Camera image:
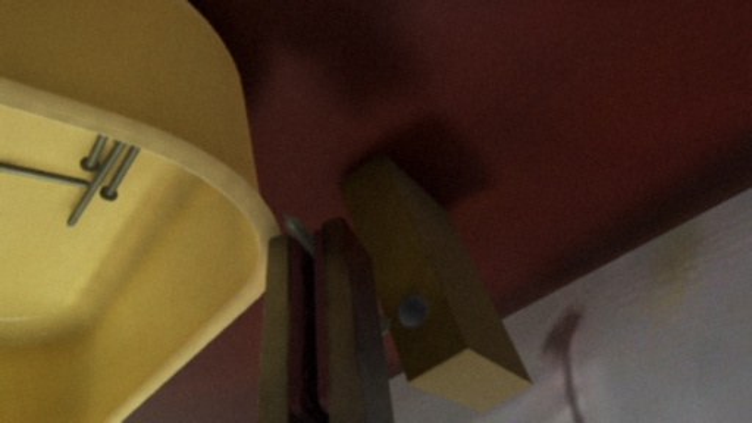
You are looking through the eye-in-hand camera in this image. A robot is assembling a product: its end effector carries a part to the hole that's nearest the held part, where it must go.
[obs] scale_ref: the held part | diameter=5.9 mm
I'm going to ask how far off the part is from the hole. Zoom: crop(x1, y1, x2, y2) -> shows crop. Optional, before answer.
crop(330, 270, 480, 420)
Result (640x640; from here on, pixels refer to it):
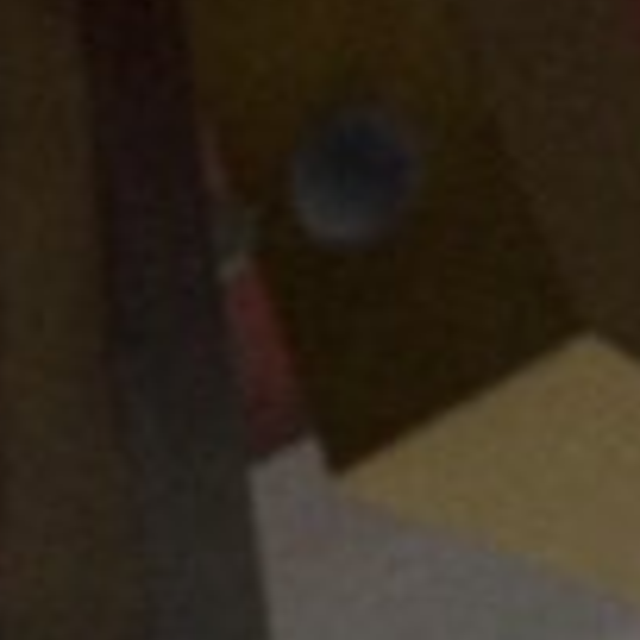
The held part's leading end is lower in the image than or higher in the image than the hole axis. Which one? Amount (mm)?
7.9 mm lower
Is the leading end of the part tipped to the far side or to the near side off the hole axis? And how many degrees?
Unclear from this view: somewhere between 12.0 deg to the near side and 20.0 deg to the far side. A closer look or another angle would help.
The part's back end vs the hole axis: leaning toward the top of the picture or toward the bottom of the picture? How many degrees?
Can't tell exactly from this view: probably between 29.0 deg up and 3.0 deg down. I'd look again from closer, or from another side.
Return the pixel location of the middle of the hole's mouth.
[349, 174]
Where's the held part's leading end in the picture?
[215, 235]
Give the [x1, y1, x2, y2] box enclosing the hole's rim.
[293, 110, 407, 239]
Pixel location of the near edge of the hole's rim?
[400, 199]
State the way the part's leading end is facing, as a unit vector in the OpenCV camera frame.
[0.34, 0.53, 0.77]
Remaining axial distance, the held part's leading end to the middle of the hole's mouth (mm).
12.6 mm
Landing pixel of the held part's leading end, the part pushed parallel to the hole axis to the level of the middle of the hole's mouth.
[311, 282]
